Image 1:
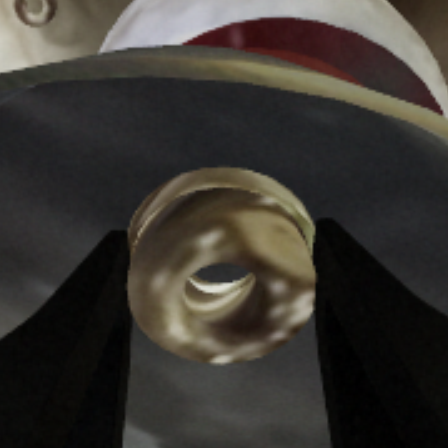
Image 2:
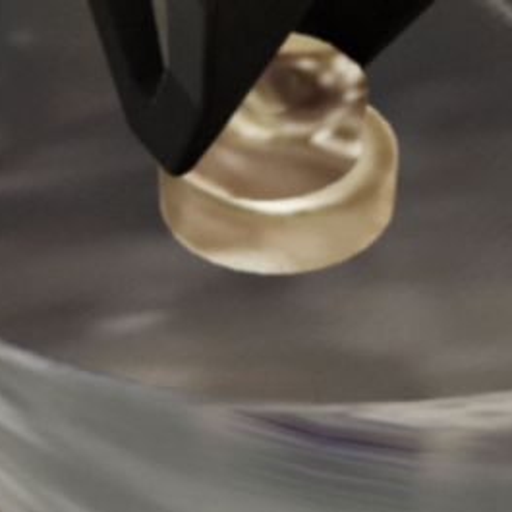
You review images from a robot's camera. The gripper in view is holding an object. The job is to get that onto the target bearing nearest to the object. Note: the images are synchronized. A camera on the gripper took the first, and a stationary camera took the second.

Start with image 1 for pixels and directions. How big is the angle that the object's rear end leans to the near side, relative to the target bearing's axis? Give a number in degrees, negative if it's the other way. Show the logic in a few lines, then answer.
Leading end at (221, 265)
10 mm back along its center line: (222, 295)
If it were straight, that would be at (221, 294)
The difference has a component of 0.7 px to the far side
At about 4.47 px/mm, that's 0.7 / 4.47 = 0.2 mm
Its rear end leans asin(0.2 / 10) = 1° that way, so its leading end points to the near side
=> -1
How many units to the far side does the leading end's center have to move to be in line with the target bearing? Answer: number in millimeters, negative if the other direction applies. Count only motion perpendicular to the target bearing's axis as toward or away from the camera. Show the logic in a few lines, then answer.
Image 1: leading end at (221, 265), target bearing at (222, 279)
Image 2: leading end at (262, 137), target bearing at (276, 149)
Let g be the gap along the axis, d the offset away from image 1's camera, and s the offset to the right in image 1
s ≈ -0.1 mm
In image 1 it looks -2.8 mm out along the axis: 0.56 g + 0.83 d = -2.8
In image 2 it looks 2.1 mm out along the axis: 0.8 g - 0.48 d + 0.36 s = 2.1
Solving: g = 0.5 mm, d = -3.7 mm
=> 3.7
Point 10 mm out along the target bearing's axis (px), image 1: (223, 309)
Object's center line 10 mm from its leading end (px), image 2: (263, 88)
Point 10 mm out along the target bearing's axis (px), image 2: (277, 100)
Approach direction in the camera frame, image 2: [0.08, 0.71, 0.70]
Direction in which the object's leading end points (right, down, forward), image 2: [0.06, 0.71, 0.70]
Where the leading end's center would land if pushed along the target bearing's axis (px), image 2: (262, 139)
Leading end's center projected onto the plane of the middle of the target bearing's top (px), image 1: (221, 263)
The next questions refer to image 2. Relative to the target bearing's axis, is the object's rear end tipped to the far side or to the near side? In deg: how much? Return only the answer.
0°
